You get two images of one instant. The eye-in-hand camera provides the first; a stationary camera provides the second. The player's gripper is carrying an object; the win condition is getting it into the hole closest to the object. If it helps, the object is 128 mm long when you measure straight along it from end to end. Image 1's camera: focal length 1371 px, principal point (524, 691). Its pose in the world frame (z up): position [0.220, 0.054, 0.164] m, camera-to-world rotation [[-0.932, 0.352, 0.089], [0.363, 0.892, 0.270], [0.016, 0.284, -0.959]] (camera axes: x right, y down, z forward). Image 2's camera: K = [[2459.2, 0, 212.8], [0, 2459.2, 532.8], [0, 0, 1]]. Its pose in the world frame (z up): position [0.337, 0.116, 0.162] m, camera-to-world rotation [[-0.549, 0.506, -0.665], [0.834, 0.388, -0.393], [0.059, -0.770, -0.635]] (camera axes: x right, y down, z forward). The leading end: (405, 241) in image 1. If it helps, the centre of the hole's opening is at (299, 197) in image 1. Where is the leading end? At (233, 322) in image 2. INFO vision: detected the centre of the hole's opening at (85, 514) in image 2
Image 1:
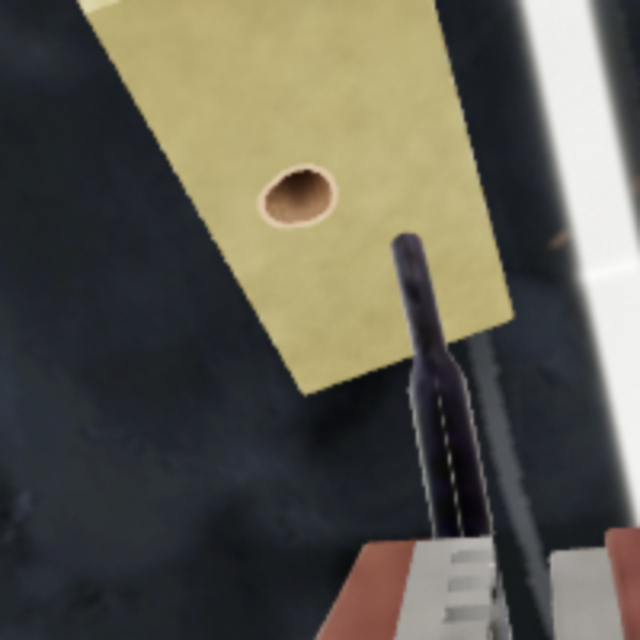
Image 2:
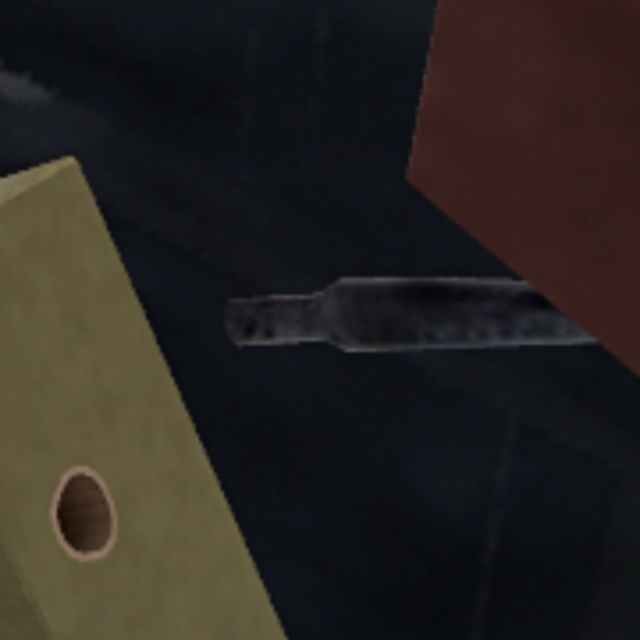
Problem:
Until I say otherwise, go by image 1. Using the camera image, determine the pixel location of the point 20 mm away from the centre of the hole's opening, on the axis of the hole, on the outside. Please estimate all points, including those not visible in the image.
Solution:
(373, 424)

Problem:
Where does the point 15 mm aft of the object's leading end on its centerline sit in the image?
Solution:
(453, 456)

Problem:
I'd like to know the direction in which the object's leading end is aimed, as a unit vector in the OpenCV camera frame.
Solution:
[-0.22, -0.95, 0.22]

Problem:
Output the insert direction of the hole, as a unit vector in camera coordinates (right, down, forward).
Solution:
[-0.31, -0.90, 0.32]

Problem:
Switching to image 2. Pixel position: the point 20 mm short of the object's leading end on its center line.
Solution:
(471, 308)

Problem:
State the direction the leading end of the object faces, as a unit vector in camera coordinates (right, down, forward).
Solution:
[-0.69, -0.02, 0.72]

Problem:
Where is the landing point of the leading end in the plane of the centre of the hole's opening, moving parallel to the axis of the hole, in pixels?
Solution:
(88, 357)

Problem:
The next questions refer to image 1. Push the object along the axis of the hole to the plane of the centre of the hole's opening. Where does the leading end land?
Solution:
(348, 81)

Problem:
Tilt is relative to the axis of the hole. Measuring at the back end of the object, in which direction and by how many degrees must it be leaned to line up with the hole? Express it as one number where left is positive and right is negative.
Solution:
-6°

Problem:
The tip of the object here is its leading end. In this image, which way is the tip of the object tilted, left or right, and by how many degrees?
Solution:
Right, 6 degrees

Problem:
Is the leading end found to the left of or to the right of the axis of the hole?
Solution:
Right

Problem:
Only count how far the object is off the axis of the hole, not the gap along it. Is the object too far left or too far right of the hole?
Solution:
right

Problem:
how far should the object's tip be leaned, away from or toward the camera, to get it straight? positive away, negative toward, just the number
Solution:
+6°

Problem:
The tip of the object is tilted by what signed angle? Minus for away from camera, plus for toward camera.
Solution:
+6°

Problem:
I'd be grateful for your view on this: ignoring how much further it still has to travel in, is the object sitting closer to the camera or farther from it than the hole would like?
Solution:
closer
